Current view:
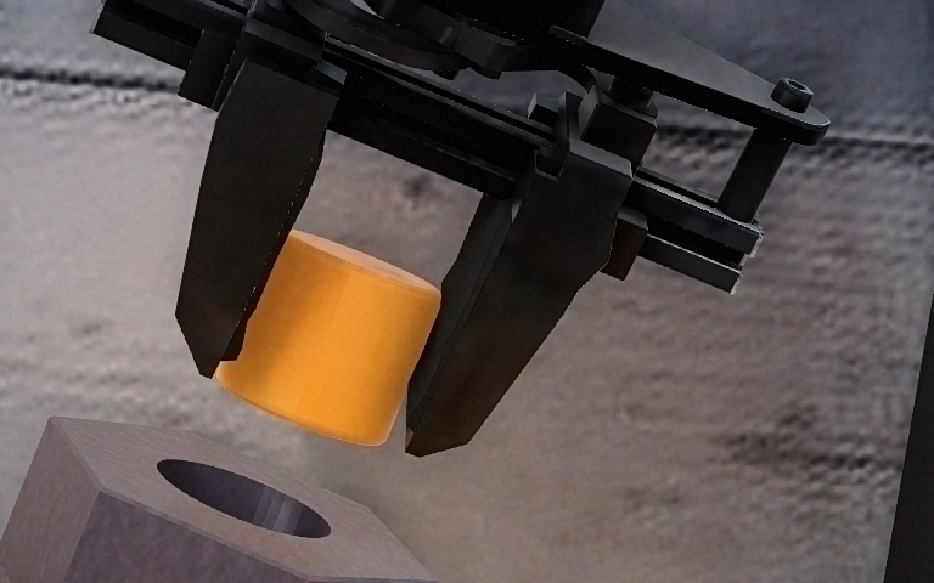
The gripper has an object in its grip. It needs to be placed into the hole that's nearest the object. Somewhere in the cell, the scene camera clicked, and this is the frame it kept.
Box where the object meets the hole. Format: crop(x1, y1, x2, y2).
crop(0, 73, 510, 583)
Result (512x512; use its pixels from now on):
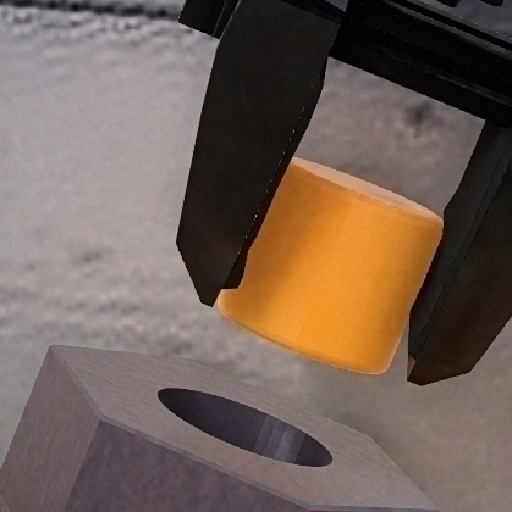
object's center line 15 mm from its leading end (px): x=337, y=248
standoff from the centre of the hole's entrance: 15.2 mm
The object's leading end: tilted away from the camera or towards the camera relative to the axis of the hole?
towards
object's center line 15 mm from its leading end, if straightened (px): x=337, y=249
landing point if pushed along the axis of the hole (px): x=263, y=432
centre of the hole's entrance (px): x=245, y=426
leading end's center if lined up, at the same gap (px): x=282, y=334
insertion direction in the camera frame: [-0.38, 0.92, 0.13]
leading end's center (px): x=300, y=341
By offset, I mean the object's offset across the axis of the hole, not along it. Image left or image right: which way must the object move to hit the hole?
Image left
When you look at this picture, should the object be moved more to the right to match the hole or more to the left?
left
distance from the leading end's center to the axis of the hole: 2.8 mm
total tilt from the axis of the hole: 3°
